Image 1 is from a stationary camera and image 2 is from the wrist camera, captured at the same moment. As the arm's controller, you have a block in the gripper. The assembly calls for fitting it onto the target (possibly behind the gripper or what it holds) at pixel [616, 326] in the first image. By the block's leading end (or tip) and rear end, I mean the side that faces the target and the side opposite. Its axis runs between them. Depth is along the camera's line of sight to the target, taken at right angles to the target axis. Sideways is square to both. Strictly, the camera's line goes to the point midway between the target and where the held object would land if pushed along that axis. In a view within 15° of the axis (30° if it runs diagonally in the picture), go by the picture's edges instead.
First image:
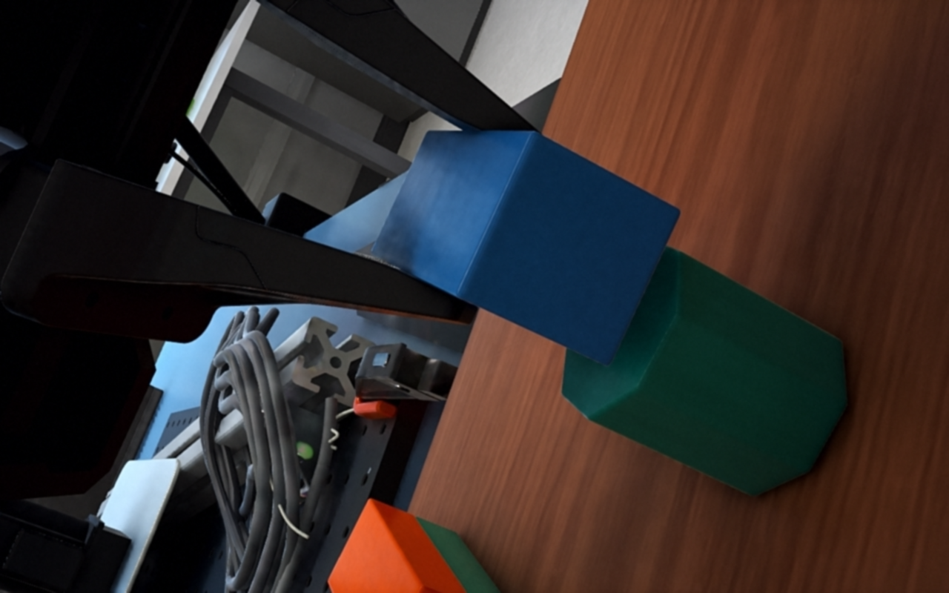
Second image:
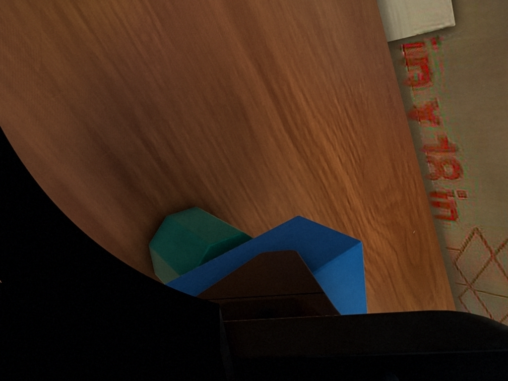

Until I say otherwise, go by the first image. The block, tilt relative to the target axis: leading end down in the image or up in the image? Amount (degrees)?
up, 1.2 degrees
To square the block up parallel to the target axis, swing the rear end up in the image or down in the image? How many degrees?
up, 1.2 degrees
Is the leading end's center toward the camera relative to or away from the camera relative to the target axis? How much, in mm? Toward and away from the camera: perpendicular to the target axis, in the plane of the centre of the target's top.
away, 4.0 mm
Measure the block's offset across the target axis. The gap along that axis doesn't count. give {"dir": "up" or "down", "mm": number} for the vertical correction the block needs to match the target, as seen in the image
{"dir": "down", "mm": 6.1}
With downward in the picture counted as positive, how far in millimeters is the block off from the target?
-6.1 mm
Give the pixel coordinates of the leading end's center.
(574, 267)
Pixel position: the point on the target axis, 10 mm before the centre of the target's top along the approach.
(573, 304)
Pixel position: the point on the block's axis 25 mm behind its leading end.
(459, 210)
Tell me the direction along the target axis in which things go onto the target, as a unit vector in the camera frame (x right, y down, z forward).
[0.84, 0.42, 0.35]
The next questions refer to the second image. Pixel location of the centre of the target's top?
(233, 281)
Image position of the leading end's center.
(238, 284)
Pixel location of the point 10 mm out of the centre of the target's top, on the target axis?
(248, 292)
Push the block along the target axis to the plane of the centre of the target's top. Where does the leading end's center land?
(221, 271)
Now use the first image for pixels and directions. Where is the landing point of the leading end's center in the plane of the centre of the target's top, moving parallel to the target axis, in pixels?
(623, 293)
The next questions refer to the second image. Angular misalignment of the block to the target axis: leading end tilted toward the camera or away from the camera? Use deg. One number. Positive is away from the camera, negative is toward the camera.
-1.1
